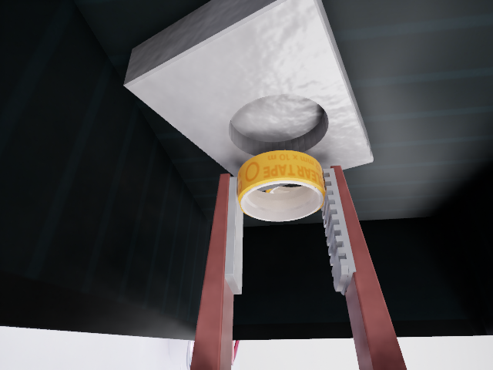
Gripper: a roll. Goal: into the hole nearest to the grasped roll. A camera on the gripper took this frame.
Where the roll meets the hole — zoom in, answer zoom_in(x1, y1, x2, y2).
zoom_in(200, 70, 400, 270)
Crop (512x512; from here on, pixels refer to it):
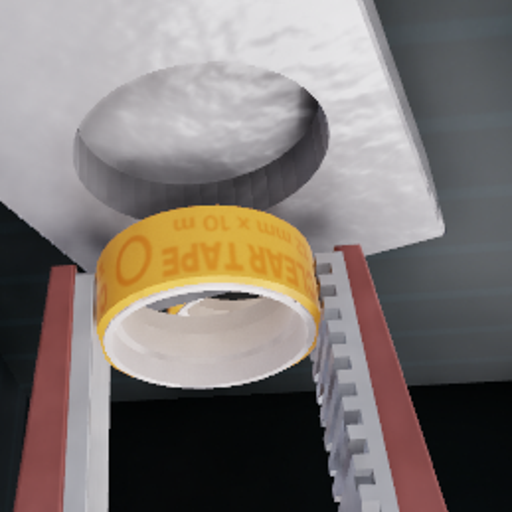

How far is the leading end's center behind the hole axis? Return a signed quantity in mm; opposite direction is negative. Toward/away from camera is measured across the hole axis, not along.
21.3

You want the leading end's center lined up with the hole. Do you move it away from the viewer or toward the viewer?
Toward

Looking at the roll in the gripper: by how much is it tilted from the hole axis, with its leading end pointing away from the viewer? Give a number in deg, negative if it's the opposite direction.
4

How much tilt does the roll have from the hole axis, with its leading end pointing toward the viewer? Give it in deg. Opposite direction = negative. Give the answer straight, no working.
-4

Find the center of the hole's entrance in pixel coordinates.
[199, 155]

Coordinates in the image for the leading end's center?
[202, 268]

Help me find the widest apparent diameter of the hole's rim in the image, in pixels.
258

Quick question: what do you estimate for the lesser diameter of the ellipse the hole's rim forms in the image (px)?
161

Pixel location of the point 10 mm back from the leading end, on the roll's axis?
[206, 322]

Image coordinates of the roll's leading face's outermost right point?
[311, 260]

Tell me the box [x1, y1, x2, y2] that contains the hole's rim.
[73, 62, 328, 225]

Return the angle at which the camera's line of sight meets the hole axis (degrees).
52

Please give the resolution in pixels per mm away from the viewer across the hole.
4.4

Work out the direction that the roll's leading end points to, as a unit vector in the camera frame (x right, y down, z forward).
[0.00, -0.84, 0.54]

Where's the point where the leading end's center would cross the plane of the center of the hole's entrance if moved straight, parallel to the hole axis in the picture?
[200, 236]
